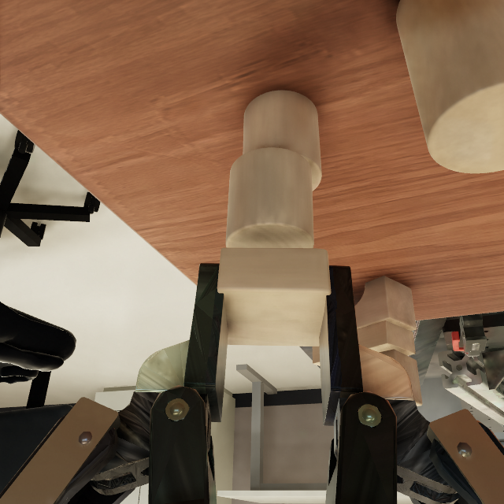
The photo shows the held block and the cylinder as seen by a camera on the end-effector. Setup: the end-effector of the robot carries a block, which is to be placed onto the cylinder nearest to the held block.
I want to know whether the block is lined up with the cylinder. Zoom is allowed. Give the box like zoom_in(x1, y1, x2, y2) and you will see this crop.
zoom_in(140, 110, 390, 360)
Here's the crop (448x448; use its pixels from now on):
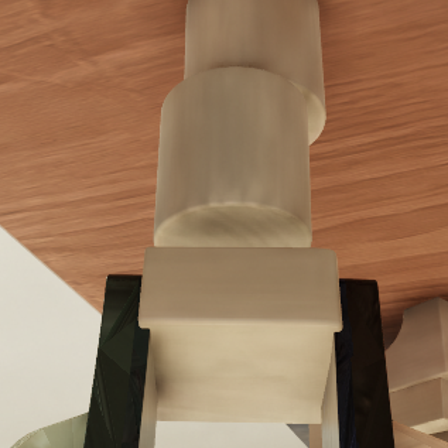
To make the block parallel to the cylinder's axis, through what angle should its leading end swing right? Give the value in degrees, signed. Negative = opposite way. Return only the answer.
-0.4
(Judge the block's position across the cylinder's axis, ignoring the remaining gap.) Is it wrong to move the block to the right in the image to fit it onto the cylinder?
Yes
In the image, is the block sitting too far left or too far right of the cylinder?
Right
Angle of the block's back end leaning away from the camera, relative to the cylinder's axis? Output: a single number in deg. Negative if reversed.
-11.7
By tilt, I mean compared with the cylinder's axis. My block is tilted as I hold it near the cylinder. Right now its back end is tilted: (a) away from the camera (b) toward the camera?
b
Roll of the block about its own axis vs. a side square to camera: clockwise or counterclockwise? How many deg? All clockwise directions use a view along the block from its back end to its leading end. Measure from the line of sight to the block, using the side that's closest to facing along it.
counterclockwise, 0.1°
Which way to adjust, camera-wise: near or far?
Far.
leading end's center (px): [241, 302]
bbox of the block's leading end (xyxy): [144, 244, 339, 353]
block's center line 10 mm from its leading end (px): [241, 353]
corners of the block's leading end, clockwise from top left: [144, 244], [339, 245], [326, 353], [157, 351]
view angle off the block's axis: 52.7°
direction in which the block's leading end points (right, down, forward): [0.03, -0.76, 0.65]
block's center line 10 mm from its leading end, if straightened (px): [241, 359]
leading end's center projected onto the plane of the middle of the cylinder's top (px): [241, 222]
